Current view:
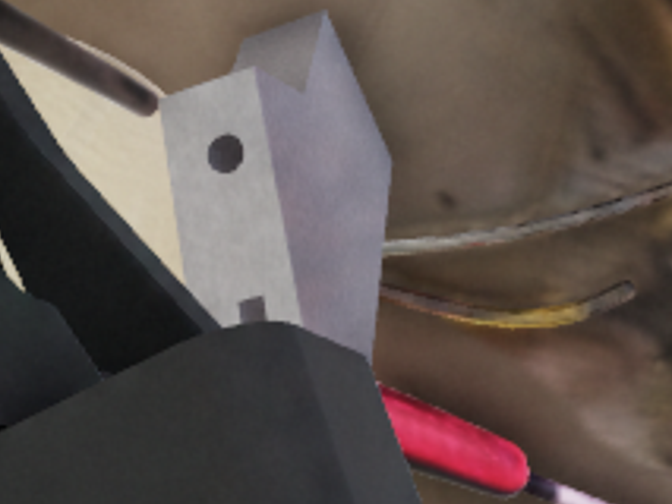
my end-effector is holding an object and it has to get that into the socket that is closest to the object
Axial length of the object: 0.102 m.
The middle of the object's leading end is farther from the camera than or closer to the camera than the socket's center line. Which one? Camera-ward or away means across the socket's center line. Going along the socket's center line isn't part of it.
Farther
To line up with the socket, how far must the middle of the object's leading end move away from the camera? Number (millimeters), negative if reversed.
-7
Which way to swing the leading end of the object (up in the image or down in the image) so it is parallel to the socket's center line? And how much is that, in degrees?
Up, 1°
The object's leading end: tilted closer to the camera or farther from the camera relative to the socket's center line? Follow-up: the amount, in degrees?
Farther, 1°
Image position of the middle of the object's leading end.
(151, 106)
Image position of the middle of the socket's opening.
(225, 153)
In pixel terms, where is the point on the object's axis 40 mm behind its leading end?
(18, 37)
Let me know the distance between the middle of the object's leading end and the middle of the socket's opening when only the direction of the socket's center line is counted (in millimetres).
16 mm
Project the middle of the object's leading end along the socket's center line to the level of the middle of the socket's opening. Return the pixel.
(197, 127)
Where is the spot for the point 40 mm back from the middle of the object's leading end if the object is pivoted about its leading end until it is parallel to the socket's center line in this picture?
(12, 41)
